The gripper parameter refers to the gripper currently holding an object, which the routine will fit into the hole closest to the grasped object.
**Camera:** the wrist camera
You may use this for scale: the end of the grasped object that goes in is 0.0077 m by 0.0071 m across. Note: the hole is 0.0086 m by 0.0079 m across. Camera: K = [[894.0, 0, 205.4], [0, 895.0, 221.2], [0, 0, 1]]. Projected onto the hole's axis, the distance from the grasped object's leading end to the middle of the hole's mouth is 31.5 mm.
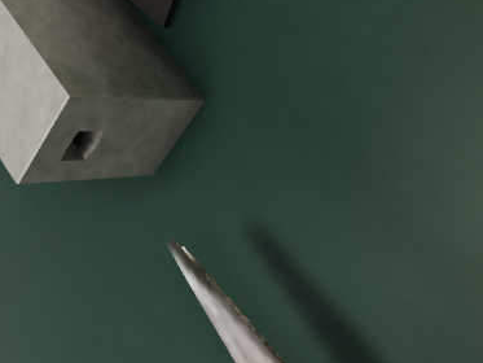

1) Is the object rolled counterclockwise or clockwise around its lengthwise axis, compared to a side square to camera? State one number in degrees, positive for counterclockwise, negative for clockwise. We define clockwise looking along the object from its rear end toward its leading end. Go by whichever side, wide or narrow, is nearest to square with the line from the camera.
9
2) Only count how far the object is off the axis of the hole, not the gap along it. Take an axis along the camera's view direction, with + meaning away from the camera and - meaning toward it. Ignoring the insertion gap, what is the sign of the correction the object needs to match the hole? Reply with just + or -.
+
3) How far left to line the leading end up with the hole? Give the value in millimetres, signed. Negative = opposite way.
4
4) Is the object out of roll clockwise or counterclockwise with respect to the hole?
clockwise
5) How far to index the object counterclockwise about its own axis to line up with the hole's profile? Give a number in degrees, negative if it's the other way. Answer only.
28
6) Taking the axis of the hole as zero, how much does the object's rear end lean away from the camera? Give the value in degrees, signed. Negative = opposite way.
-1
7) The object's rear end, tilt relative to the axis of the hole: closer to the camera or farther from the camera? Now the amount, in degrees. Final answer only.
closer, 1°
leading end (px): (175, 245)
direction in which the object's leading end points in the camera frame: [-0.55, -0.73, 0.41]
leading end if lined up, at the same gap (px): (163, 259)
